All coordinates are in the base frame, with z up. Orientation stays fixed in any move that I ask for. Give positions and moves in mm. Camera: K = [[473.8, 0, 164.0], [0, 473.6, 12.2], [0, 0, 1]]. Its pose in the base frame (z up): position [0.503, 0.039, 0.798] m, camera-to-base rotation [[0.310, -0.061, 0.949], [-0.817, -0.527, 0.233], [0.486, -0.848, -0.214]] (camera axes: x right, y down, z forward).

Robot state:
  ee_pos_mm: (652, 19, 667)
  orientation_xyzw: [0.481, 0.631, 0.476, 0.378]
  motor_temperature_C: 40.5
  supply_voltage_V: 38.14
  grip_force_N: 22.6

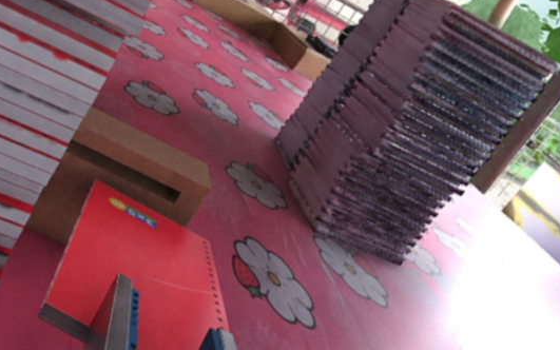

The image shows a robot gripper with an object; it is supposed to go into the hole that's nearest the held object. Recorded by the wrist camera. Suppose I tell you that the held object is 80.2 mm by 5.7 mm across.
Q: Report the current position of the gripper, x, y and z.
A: (652, 19, 667)
